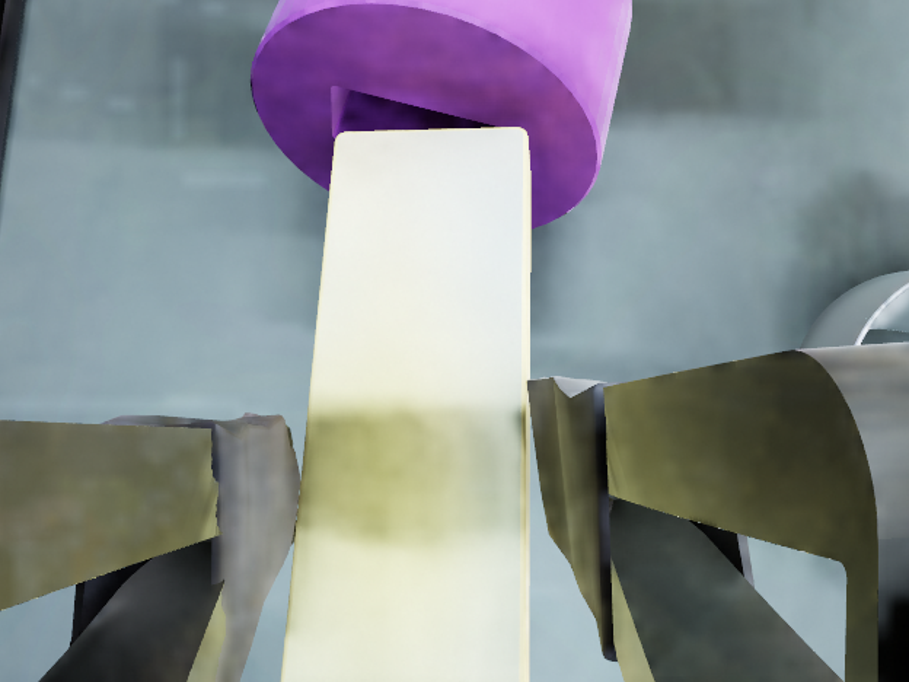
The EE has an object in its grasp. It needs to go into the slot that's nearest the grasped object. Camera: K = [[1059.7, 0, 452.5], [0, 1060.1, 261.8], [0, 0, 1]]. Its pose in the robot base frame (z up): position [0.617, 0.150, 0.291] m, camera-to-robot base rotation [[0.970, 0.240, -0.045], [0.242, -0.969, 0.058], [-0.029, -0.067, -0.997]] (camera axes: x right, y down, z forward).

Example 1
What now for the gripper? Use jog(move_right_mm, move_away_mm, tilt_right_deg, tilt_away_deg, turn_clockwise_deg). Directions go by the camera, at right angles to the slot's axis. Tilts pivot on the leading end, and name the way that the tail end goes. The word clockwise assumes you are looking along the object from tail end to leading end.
jog(-2.4, 7.3, -12, -2, 10)
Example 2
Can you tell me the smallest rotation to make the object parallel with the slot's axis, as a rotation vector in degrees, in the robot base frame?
[-4, -5, -11]
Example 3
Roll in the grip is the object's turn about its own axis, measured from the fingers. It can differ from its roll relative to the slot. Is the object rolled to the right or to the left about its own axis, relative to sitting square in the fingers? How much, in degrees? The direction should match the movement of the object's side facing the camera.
left, 5 degrees
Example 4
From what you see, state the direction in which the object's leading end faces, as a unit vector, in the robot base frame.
[-0.20, 0.90, -0.38]
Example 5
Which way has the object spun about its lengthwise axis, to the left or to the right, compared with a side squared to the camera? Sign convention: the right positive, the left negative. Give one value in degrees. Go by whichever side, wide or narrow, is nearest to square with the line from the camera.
-8
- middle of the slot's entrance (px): [421, 135]
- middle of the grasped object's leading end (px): [435, 149]
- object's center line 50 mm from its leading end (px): [416, 520]
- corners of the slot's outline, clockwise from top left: [331, 84], [518, 131], [507, 182], [332, 138]
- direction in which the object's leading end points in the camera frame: [0.04, -0.90, 0.44]
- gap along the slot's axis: 7.0 mm
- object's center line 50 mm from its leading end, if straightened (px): [324, 497]
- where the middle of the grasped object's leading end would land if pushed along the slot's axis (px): [447, 110]
